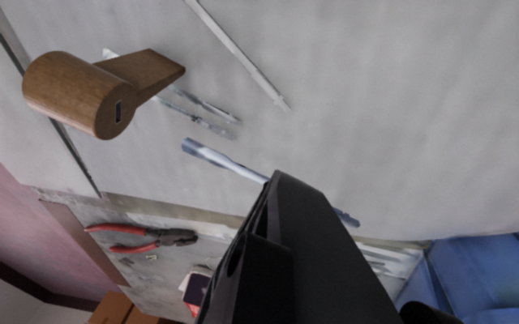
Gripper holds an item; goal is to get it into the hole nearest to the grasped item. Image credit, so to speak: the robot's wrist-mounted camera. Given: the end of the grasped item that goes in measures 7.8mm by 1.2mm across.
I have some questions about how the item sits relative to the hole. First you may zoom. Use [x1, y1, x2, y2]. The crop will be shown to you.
[70, 60, 260, 250]
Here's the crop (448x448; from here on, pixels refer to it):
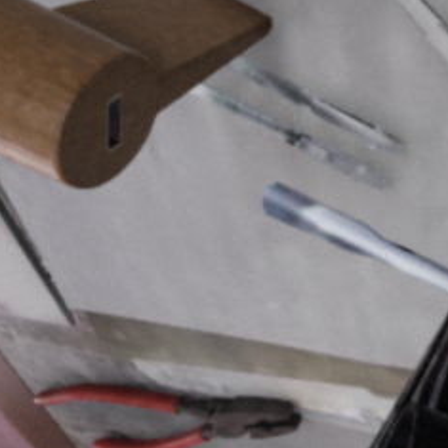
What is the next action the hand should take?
Turn the item 3° anticlockwise, as seen from its rear end. Move the item 5 mm toward the viewer. Then push it straight in.
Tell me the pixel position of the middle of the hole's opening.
(114, 123)
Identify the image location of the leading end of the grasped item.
(264, 195)
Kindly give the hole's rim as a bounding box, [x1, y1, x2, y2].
[108, 96, 121, 148]
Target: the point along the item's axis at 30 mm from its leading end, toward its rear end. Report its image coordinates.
(409, 262)
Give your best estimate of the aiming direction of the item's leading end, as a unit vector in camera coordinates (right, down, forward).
[-0.89, -0.42, -0.16]
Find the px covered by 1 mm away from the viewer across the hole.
3.3
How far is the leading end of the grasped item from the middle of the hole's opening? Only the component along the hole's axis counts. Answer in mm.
25 mm
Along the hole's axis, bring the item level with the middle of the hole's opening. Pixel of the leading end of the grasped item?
(129, 132)
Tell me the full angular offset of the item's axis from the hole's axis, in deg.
0°
